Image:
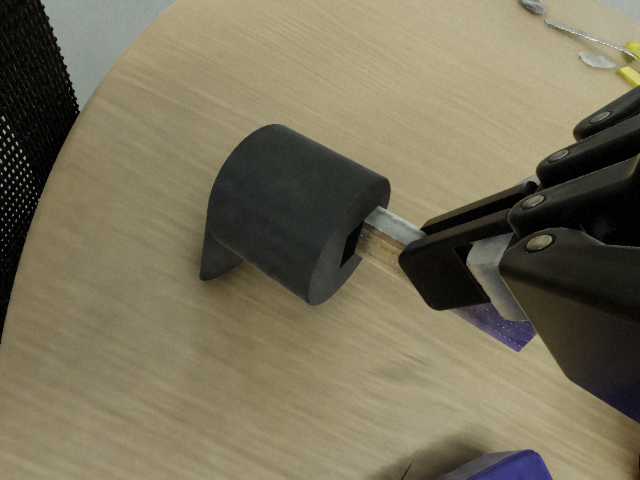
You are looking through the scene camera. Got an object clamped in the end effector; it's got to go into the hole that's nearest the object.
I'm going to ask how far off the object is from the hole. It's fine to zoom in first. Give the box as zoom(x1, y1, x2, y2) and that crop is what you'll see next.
zoom(260, 110, 450, 300)
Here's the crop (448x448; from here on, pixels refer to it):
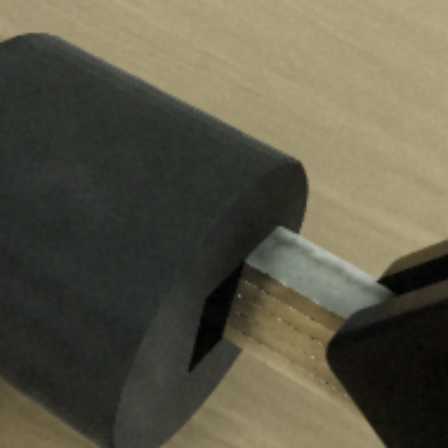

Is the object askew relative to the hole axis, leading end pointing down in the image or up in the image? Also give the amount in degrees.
Up, 0.1°

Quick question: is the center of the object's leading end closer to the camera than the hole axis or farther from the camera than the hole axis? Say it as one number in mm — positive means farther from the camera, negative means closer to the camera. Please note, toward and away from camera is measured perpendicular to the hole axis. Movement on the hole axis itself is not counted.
-5.0

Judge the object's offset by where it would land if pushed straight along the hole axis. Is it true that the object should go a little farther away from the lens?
Yes

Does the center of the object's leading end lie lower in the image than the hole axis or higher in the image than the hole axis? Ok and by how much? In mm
Higher, 6.9 mm

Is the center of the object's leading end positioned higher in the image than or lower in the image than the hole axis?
Higher

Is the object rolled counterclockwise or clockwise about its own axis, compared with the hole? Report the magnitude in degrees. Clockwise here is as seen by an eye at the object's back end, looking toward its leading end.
Clockwise, 1.3°

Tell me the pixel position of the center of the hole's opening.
[217, 316]

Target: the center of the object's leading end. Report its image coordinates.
[248, 281]

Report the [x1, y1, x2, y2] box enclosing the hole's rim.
[186, 255, 248, 375]

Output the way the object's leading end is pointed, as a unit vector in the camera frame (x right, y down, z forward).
[-0.80, -0.49, 0.34]

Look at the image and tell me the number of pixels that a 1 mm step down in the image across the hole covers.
6.6

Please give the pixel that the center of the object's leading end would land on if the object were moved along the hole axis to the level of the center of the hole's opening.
[233, 272]

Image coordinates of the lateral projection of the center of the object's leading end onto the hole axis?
[232, 325]
